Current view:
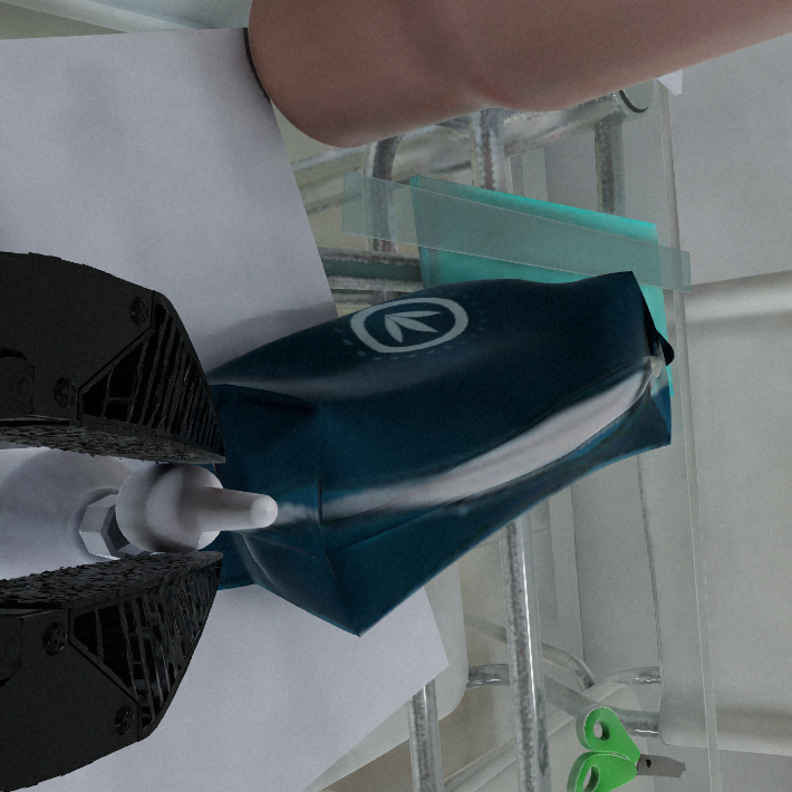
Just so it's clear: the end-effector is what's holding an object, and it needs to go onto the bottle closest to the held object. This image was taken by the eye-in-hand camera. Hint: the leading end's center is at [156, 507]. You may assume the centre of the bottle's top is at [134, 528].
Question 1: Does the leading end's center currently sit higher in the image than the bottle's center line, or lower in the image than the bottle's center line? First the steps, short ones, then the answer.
Leading end at [156, 507], bottle at [134, 528]
Gap along the axis ≈ 3.6 mm
Pushed straight on, it lands at [149, 507]
Its miss has a component of 22.8 px up in the image
Scale that way ≈ 4.55 px/mm
Offset = 22.8 / 4.55 = 5.0 mm
Final answer: higher
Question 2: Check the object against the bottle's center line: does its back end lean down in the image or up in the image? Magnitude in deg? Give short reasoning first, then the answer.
Leading end at [156, 507]
30 mm back along its center line: [231, 509]
If it were straight, that would be at [229, 511]
The difference has a component of 1.4 px up in the image
At about 5.08 px/mm, that's 1.4 / 5.08 = 0.3 mm
Its back end leans asin(0.3 / 30) = 1° that way, so its leading end points down in the image
Final answer: up, 1°
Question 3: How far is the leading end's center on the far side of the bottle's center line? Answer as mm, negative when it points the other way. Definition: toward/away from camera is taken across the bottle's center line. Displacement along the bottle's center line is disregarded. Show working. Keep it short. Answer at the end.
Leading end at [156, 507], bottle at [134, 528]
Gap along the axis ≈ 3.6 mm
Pushed straight on, it lands at [149, 507]
Its miss has a component of 12.2 px away from the camera
Scale that way ≈ 4.37 px/mm
Offset = 12.2 / 4.37 = 2.8 mm
Final answer: 2.8
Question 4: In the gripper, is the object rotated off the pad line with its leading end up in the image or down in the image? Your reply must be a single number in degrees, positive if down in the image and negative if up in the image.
0
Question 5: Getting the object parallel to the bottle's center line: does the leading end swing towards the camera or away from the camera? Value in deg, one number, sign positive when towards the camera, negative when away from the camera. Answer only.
-1
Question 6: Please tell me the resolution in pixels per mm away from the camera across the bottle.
4.4
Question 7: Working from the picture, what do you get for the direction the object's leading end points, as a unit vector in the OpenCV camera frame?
[-0.75, 0.05, 0.66]
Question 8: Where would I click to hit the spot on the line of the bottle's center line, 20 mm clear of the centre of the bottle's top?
[178, 532]
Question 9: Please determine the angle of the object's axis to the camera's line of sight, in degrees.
27°
